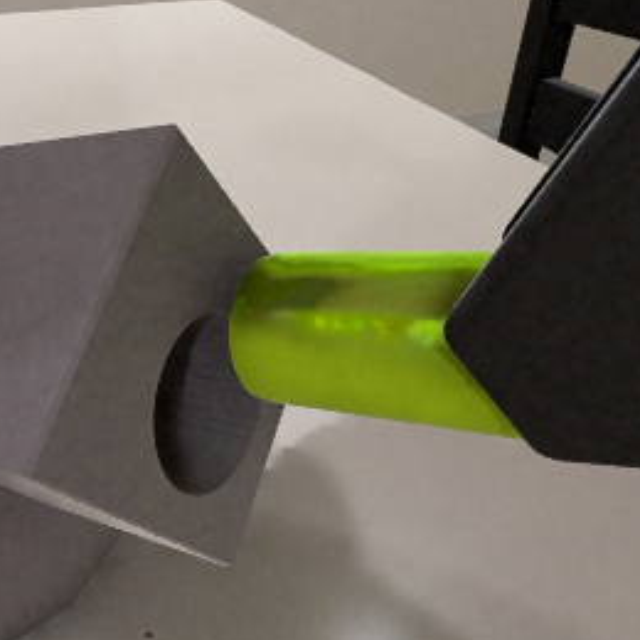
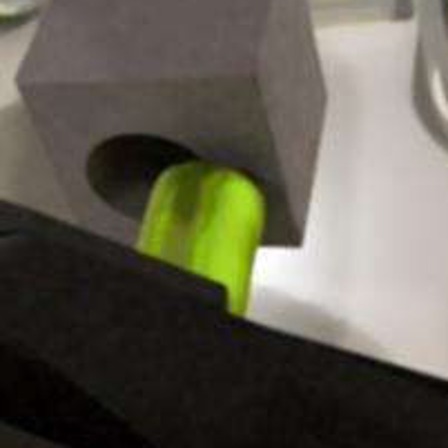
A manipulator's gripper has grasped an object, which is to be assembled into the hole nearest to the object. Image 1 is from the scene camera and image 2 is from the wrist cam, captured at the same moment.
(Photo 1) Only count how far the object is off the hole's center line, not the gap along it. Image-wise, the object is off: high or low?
High
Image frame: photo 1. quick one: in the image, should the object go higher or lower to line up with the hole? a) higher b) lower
b
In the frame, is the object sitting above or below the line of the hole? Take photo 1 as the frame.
Above
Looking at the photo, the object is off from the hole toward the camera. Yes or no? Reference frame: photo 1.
No
